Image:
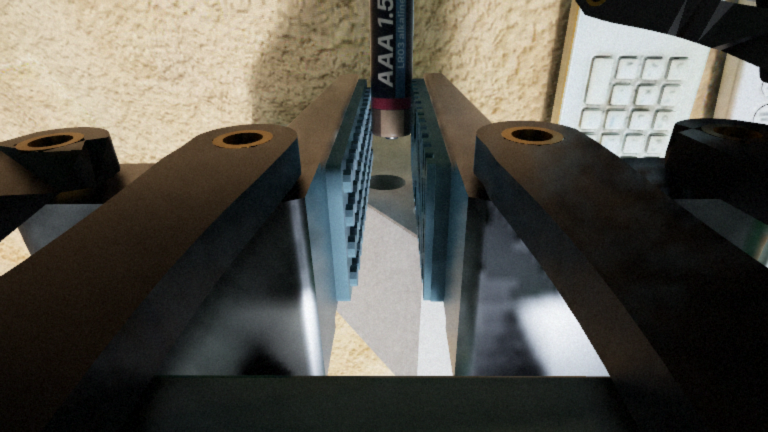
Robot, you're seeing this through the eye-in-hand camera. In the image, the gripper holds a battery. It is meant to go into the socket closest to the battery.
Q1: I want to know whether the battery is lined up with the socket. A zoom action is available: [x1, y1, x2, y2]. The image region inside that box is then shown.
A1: [210, 0, 510, 300]
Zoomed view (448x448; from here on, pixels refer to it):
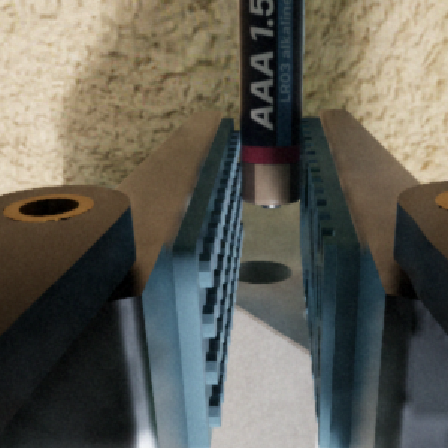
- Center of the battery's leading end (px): (270, 206)
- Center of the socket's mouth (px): (260, 271)
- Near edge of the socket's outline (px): (259, 283)
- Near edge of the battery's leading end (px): (271, 212)
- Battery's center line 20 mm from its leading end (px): (271, 83)
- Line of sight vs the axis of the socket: 69°
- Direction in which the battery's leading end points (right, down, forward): [0.00, 0.93, 0.36]
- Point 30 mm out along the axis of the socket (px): (261, 108)
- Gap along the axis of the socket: 14.8 mm
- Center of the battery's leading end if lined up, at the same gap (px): (260, 195)
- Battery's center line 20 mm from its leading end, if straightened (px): (273, 83)
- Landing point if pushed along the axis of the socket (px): (269, 286)
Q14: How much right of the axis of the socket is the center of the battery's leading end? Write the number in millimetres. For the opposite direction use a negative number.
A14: 1.8
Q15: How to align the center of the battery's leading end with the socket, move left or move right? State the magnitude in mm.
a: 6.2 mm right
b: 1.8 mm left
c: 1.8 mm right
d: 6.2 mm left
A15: b
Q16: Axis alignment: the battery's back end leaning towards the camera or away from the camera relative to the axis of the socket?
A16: Away
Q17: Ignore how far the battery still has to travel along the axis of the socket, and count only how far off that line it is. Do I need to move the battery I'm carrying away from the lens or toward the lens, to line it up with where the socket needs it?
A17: I need to move it away from the lens.
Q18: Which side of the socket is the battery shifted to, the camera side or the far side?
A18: The camera side, 7.4 mm.
